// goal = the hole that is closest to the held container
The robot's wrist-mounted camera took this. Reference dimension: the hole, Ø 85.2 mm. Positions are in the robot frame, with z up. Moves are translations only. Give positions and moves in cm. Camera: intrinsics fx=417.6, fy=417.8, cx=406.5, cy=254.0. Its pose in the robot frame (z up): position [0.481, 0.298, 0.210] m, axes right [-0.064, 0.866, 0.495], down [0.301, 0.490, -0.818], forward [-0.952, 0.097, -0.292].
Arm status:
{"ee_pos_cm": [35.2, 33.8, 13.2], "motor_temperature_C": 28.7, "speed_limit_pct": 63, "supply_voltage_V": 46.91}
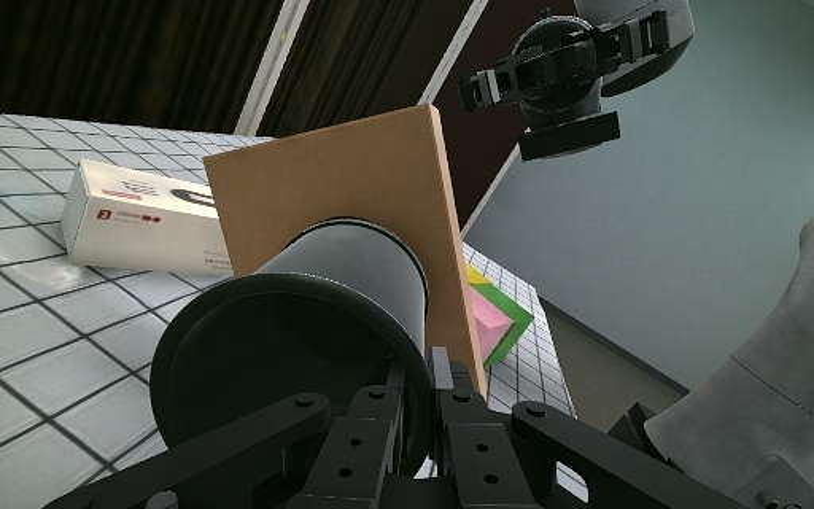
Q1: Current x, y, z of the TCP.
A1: [35.2, 33.8, 13.2]

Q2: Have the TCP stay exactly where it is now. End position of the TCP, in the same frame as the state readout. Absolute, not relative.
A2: [35.2, 33.8, 13.2]

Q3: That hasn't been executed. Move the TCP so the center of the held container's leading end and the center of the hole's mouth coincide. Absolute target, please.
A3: [33.9, 33.7, 12.7]
